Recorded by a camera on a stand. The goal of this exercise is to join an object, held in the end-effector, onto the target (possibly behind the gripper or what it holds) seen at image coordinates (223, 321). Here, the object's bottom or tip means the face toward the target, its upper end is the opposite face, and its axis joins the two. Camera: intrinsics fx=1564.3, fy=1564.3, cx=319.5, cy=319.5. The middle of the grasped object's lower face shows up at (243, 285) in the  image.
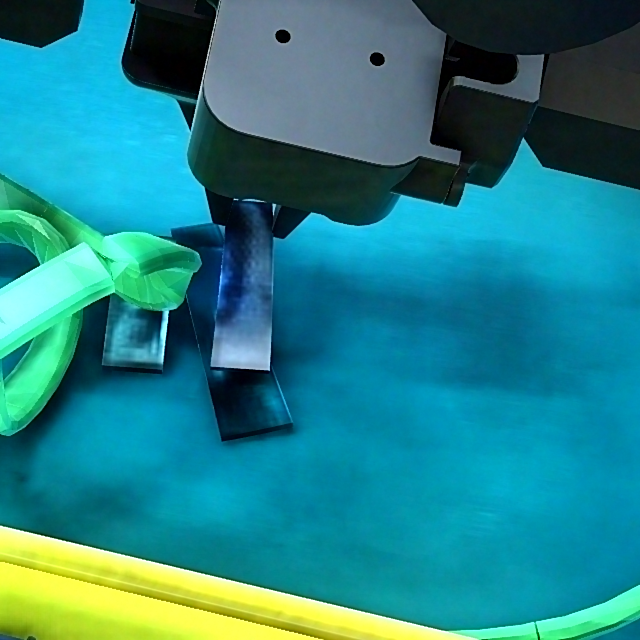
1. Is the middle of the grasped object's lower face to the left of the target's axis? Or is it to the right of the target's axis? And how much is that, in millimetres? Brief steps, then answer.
Bottom at (243, 285), target at (223, 321)
Gap along the axis ≈ 9.6 mm
Pushed straight on, it lands at (243, 311)
Its miss has a component of 20.4 px to the right
Scale that way ≈ 3.53 px/mm
Offset = 20.4 / 3.53 = 5.8 mm
=> 5.8 mm right
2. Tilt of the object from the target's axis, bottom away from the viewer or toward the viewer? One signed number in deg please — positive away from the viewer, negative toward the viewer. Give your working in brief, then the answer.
Bottom at (243, 285)
10 mm back along its center line: (246, 262)
If it were straight, that would be at (243, 257)
The difference has a component of 4.9 px toward the viewer
At about 2.22 px/mm, that's 4.9 / 2.22 = 2.2 mm
Its upper end leans asin(2.2 / 10) = 13° that way, so its bottom points away from the viewer
=> 13
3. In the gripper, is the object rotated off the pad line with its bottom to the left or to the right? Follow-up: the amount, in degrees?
6° right
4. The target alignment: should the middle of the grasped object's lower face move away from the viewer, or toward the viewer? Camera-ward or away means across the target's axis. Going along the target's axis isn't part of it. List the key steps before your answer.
Bottom at (243, 285), target at (223, 321)
Gap along the axis ≈ 9.6 mm
Pushed straight on, it lands at (243, 311)
Its miss has a component of 10.0 px away from the viewer
Scale that way ≈ 2.26 px/mm
Offset = 10.0 / 2.26 = 4.4 mm
=> toward
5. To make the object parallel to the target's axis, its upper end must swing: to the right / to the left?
left
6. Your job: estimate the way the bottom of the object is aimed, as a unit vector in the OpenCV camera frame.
[-0.12, 0.60, 0.79]
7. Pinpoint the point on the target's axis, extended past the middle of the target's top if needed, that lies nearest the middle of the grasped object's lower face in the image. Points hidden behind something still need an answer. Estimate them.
(223, 295)
